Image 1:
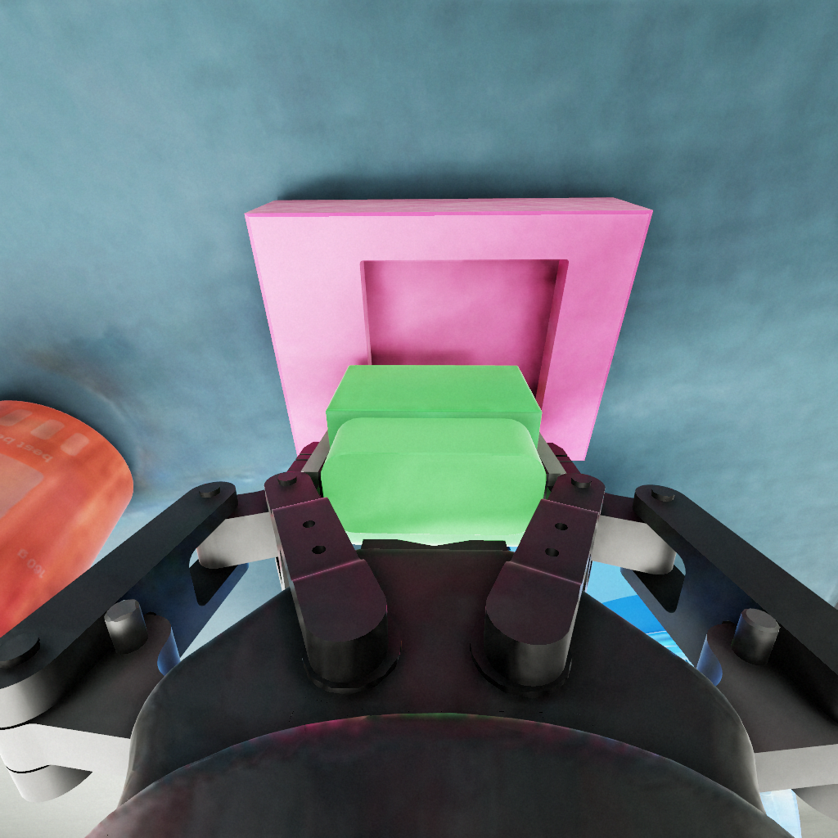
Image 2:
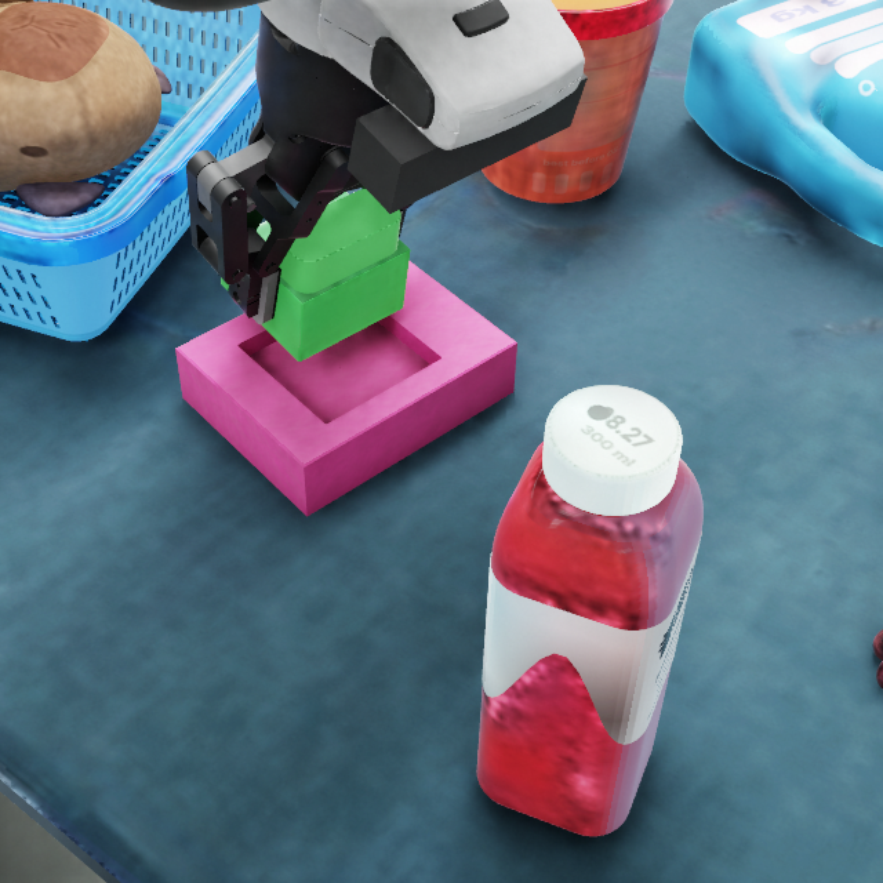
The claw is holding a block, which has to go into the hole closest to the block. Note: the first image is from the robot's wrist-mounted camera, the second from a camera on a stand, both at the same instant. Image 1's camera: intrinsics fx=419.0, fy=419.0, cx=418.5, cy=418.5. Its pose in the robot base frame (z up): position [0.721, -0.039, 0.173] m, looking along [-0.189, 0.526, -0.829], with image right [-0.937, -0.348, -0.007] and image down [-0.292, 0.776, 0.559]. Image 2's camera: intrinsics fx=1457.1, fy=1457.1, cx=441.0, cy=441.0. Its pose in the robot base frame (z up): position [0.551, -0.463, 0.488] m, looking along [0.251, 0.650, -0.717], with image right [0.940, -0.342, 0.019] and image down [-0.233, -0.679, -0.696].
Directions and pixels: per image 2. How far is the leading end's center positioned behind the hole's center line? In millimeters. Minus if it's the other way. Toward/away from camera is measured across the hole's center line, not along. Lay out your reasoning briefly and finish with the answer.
Image 2: leading end at [312, 295], hole at [339, 351]
Image 1: leading end at [432, 439], hole at [459, 355]
Let g be the gap along the axis, d the offset away from image 2's camera, and s the offset to the right in image 2
s ≈ -11.3 mm
In image 2 it looks 27.1 mm out along the axis: 0.74 g + 0.67 d + 0.01 s = 27.1
In image 1 it looks -16.0 mm across the axis (right is positive): -0.73 d - 0.68 s = -16.0
Solving: g = 7.4 mm, d = 32.4 mm
Final answer: 32.4

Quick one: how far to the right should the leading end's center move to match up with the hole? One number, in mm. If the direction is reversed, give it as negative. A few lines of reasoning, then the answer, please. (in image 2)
Leading end at [312, 295], hole at [339, 351]
Gap along the axis ≈ 7.2 mm
Pushed straight in, it lands at [312, 306]
Its miss has a component of 24.2 px to the left
Scale that way ≈ 2.13 px/mm
Offset = 24.2 / 2.13 = 11.4 mm
Final answer: 11.4

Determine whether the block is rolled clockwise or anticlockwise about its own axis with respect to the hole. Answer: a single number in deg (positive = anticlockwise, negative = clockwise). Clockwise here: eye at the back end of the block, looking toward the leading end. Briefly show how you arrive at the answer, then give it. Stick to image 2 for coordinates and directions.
Across its leading end, its midline runs from [258, 321] to [363, 269]
Matched to the hole, that would run from [258, 321] to [363, 269]
So it's rolled about 0°
Final answer: 0

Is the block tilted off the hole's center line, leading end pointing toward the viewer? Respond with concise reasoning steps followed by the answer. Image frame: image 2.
Leading end at [312, 295]
30 mm back along its center line: [315, 248]
If it were straight, that would be at [309, 245]
The difference has a component of 3.4 px toward the viewer
At about 1.36 px/mm, that's 3.4 / 1.36 = 2.5 mm
Its back end leans asin(2.5 / 30) = 5° that way, so its leading end points away from the viewer
Final answer: no

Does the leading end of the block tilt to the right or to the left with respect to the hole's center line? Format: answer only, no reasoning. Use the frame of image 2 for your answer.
left

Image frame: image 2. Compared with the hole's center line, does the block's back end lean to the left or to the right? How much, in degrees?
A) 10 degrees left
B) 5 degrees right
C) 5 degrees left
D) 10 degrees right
B

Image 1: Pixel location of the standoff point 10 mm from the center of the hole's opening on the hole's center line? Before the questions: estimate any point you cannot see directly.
[461, 367]

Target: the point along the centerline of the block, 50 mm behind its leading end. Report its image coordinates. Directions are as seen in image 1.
[432, 524]

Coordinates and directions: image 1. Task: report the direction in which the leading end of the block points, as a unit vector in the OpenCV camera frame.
[0.03, -0.46, 0.89]

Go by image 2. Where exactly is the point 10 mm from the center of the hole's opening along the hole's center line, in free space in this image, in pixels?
[338, 335]

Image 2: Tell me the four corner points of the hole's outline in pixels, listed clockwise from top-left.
[236, 345], [351, 285], [442, 358], [325, 424]

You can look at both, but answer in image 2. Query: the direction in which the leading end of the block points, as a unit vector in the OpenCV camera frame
[-0.11, 0.64, 0.76]

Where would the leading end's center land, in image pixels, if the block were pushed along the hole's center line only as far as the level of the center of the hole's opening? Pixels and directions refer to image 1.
[431, 428]
